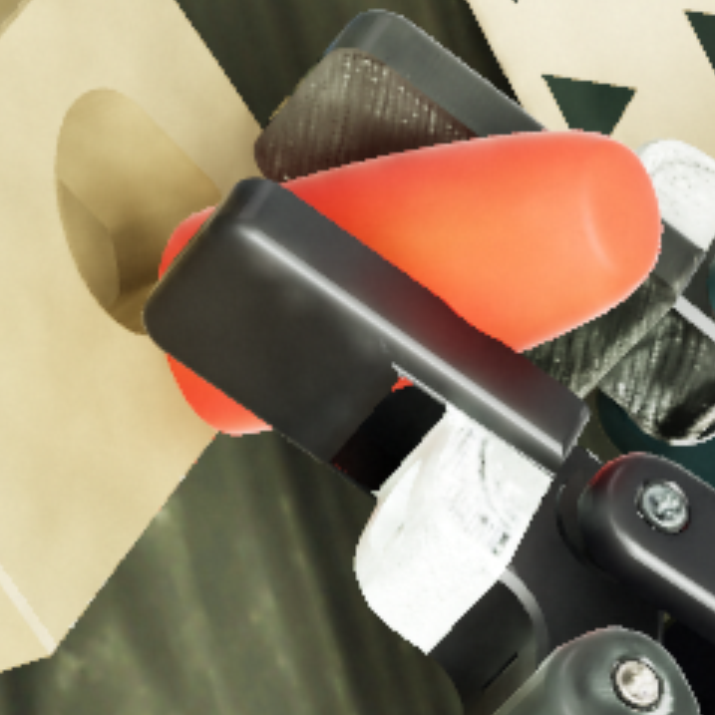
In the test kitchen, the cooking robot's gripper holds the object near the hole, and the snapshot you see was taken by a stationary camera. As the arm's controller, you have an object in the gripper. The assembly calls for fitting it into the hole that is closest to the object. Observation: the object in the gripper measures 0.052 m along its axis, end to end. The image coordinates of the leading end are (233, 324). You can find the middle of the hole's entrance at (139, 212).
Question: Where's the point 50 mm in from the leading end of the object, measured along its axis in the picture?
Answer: (629, 210)
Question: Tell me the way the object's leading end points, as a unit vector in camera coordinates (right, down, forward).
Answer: [-0.68, 0.20, 0.71]
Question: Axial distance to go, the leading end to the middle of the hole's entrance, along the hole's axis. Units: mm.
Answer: 1.1 mm
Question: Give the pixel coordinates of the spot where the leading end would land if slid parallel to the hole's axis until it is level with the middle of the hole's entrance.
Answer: (224, 327)
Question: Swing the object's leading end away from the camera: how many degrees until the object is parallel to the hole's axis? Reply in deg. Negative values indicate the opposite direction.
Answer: -5
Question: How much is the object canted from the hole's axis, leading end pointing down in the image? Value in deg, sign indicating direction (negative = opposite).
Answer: -2
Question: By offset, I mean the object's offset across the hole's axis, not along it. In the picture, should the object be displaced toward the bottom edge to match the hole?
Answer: No
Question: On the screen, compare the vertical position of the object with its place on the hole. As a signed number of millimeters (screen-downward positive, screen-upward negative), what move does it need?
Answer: -12.6 mm
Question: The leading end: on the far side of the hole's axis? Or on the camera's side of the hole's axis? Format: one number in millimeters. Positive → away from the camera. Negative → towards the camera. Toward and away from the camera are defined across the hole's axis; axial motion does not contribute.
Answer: 5.9
